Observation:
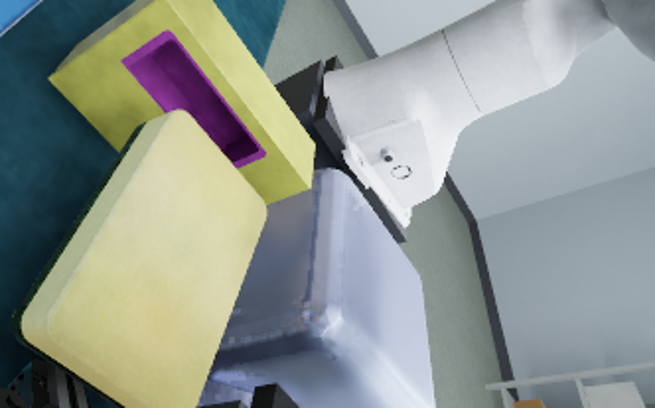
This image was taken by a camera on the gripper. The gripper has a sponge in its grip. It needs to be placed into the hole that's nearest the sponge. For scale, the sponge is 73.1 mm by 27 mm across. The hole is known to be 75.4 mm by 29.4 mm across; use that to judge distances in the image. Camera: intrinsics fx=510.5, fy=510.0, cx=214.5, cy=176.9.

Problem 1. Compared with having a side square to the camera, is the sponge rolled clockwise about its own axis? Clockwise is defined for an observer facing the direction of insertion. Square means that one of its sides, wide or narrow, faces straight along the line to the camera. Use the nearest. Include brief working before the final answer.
Across its leading end, its midline runs from [165, 114] to [247, 207]
Square to the camera, that would run from [147, 133] to [270, 194]
So it's rolled about 33° clockwise
Answer: Yes
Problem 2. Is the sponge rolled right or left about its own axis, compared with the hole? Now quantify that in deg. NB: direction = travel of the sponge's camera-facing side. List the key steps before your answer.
Across its leading end, its midline runs from [165, 114] to [247, 207]
Matched to the hole, that would run from [165, 114] to [247, 207]
So it's rolled about 0°
Answer: 0°
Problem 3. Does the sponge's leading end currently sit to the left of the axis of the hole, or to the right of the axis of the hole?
Right
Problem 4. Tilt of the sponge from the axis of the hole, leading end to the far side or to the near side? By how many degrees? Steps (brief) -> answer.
If it were straight, the sponge would be seen about 42° from end-on
It's seen about 52° from end-on
Its back end leans 52 - 42 = 10° to the far side, so its leading end points to the near side
Answer: 10° to the near side
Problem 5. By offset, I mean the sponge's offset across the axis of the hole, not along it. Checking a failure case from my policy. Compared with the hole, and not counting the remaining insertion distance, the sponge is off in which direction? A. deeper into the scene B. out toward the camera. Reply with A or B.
A
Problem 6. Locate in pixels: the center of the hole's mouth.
[197, 109]
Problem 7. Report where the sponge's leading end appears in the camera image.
[209, 163]
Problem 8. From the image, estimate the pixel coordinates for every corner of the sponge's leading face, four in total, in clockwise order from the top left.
[146, 122], [185, 106], [268, 203], [228, 211]
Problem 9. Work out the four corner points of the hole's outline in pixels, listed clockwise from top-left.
[128, 66], [172, 37], [260, 150], [217, 169]
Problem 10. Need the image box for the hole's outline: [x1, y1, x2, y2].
[128, 37, 260, 169]
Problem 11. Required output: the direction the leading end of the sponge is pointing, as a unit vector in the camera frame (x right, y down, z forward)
[0.35, -0.73, 0.59]
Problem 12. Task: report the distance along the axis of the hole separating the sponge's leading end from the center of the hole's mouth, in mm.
29.4
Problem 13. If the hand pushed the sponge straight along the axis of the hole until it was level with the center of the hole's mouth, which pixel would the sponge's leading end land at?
[220, 128]
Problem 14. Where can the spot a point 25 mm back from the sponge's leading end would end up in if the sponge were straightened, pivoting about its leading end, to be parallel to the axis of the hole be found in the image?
[197, 199]
